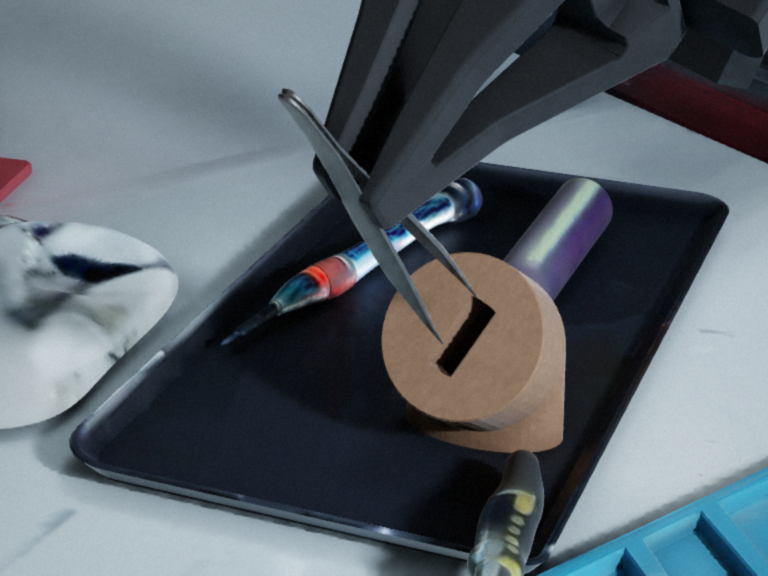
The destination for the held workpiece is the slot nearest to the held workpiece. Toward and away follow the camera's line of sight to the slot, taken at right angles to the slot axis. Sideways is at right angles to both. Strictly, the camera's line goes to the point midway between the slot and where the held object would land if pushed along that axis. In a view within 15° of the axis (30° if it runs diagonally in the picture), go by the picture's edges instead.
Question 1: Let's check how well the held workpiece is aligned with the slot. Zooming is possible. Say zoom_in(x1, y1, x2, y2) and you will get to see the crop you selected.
zoom_in(350, 200, 580, 430)
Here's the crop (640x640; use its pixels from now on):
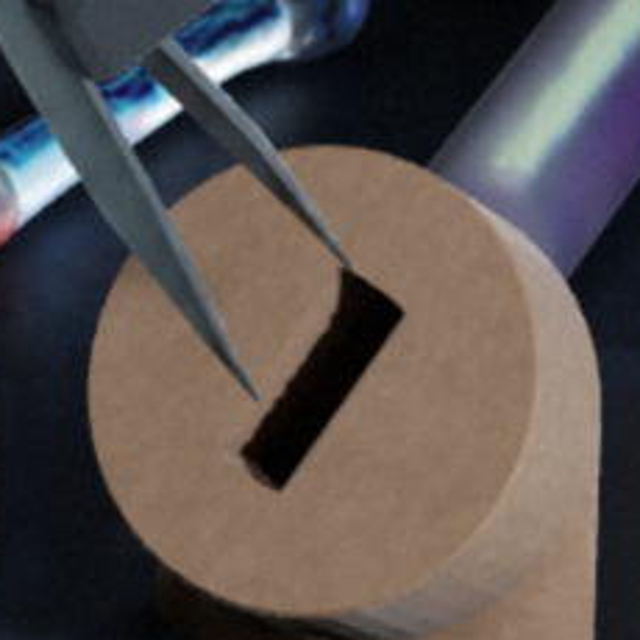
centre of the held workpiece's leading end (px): (304, 333)
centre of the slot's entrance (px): (309, 379)
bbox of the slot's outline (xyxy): [211, 262, 407, 496]
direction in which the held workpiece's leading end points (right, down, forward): [0.25, 0.30, 0.92]
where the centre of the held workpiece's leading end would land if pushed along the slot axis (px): (348, 356)
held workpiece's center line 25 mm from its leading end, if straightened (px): (205, 280)
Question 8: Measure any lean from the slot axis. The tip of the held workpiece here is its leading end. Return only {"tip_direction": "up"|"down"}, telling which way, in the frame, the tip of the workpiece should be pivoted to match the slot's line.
{"tip_direction": "up"}
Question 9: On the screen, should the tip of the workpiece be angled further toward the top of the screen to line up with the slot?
Yes
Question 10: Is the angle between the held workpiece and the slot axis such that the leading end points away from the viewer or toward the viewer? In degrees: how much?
away, 1°
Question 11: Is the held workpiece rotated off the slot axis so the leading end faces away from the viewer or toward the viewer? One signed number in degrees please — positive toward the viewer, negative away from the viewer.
-1
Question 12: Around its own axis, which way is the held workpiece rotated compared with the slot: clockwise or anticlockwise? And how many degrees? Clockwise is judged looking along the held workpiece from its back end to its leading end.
anticlockwise, 3°
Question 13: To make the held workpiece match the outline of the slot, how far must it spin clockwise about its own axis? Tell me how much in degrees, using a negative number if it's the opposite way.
3
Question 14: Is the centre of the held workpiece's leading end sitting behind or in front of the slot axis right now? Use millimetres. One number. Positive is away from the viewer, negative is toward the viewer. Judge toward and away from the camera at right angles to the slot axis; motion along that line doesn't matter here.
-2
